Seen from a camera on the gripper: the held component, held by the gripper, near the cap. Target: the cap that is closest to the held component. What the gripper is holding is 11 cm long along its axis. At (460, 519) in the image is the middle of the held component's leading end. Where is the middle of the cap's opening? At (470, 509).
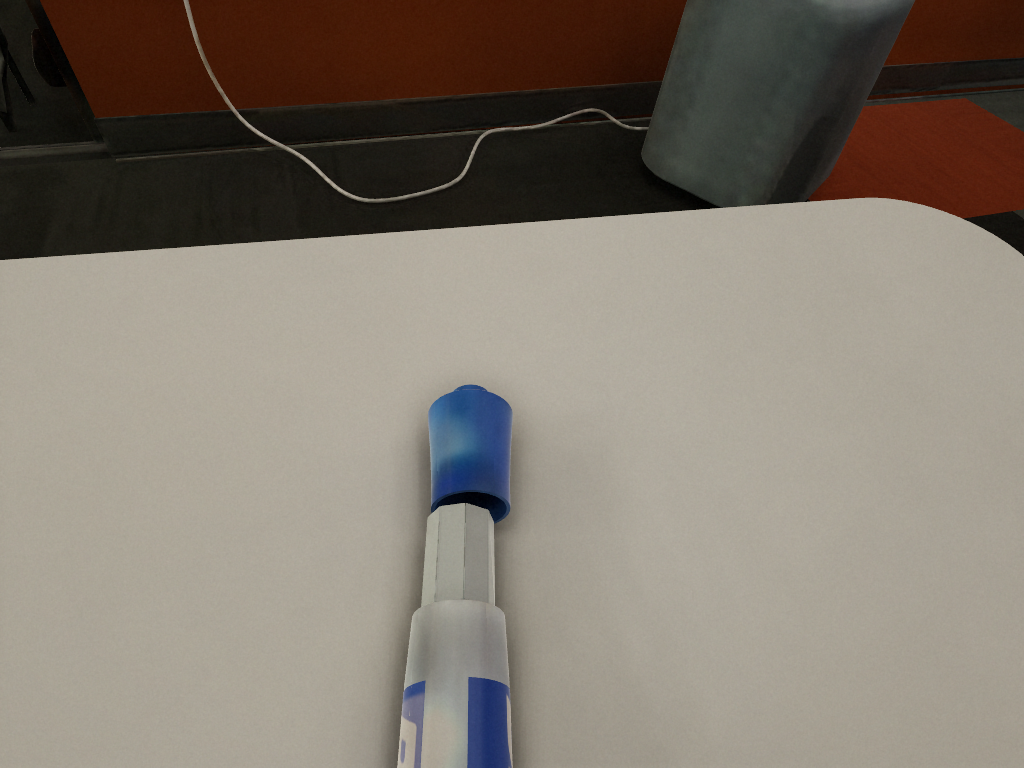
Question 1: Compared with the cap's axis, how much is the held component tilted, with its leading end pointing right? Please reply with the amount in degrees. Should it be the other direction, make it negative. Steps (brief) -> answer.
Leading end at (460, 519)
30 mm back along its center line: (456, 687)
If it were straight, that would be at (459, 689)
The difference has a component of 2.3 px left
At about 6.24 px/mm, that's 2.3 / 6.24 = 0.4 mm
Its back end leans asin(0.4 / 30) = 1° that way, so its leading end points right
=> +1
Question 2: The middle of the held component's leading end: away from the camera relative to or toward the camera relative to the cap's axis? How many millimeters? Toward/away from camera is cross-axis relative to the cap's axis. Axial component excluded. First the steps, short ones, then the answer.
Leading end at (460, 519), cap at (470, 509)
Gap along the axis ≈ 2.3 mm
Pushed straight in, it lands at (461, 509)
Its miss has a component of 1.0 px toward the camera
Scale that way ≈ 2.42 px/mm
Offset = 1.0 / 2.42 = 0.4 mm
=> 0.4 mm toward
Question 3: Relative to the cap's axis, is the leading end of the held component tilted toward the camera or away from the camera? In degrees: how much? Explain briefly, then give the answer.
If it were straight, the held component would be seen about 63° from end-on
It's seen about 61° from end-on
Its back end leans 63 - 61 = 2° toward the camera, so its leading end points away from the camera
=> 2 deg away
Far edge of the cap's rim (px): (470, 526)
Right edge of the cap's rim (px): (506, 509)
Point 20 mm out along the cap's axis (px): (470, 612)
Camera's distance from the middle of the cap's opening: 11.8 cm
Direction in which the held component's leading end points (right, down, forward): [-0.04, -0.74, 0.67]
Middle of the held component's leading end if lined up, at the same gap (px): (470, 520)
